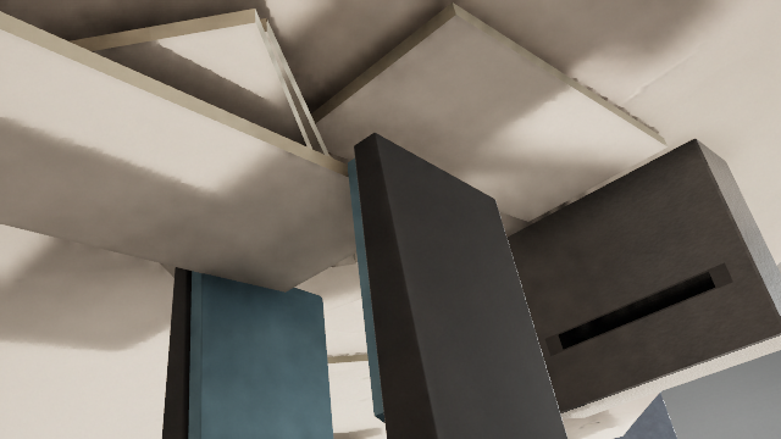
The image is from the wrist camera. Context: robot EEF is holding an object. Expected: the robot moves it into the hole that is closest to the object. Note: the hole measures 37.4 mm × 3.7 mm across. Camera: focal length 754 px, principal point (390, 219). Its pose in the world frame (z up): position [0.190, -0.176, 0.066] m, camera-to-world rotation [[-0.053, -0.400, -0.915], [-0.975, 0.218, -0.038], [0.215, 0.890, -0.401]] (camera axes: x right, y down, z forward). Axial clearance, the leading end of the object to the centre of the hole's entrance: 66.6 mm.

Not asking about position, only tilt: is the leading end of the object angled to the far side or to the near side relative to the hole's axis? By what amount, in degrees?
near side, 1°
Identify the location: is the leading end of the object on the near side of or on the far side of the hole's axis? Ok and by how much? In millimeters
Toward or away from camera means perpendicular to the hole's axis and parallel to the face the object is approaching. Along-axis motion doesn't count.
far side, 23.8 mm
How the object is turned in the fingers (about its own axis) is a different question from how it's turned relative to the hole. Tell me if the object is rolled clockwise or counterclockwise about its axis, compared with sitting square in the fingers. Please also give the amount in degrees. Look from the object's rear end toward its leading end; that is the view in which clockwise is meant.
counterclockwise, 1°
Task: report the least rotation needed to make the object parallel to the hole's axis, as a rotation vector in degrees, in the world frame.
[3, -4, 1]
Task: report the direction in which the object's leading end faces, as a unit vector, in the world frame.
[-0.79, -0.61, 0.08]
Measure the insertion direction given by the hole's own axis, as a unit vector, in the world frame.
[-0.78, -0.62, 0.00]
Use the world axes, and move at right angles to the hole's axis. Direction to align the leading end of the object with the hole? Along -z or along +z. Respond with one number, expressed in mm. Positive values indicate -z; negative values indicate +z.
-13.3
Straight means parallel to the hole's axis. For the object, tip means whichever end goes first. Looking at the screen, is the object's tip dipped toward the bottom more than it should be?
Yes
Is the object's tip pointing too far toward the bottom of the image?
Yes
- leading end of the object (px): (350, 249)
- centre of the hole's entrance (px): (631, 312)
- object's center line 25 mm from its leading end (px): (238, 213)
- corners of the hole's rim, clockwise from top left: (558, 334), (708, 271), (715, 287), (563, 349)
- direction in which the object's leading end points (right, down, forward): [0.65, 0.25, 0.71]
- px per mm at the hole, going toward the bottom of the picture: 4.5
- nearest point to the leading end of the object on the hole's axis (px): (455, 276)
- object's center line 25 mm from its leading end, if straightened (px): (237, 225)
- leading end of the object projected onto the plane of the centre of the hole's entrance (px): (539, 289)
